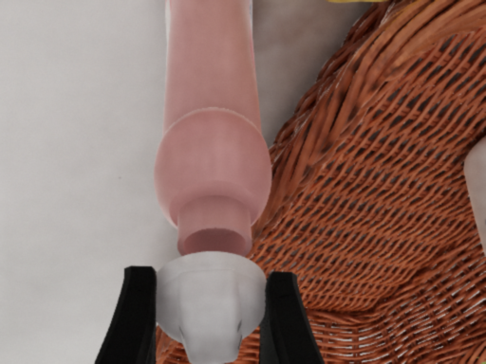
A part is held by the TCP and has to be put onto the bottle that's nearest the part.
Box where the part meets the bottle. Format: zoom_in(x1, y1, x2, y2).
zoom_in(120, 164, 320, 364)
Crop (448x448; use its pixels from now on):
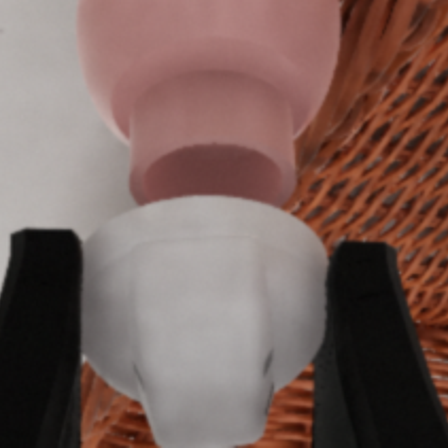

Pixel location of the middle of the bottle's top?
x=212, y=184

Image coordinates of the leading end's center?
x=200, y=269

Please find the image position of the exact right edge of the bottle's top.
x=297, y=182

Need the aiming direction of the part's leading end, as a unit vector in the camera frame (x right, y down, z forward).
[-0.07, -0.70, 0.71]

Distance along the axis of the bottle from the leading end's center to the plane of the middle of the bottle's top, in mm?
9.0 mm

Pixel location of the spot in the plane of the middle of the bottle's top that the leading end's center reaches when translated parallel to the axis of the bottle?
x=199, y=200

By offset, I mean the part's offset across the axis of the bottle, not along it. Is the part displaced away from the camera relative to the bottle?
Yes

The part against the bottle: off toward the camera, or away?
away

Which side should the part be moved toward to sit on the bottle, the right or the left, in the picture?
right

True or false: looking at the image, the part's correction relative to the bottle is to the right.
True

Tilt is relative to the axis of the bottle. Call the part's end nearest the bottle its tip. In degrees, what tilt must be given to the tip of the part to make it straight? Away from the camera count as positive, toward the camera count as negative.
-5°

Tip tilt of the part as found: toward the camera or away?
As found, the tip is tilted 5° away from the camera.
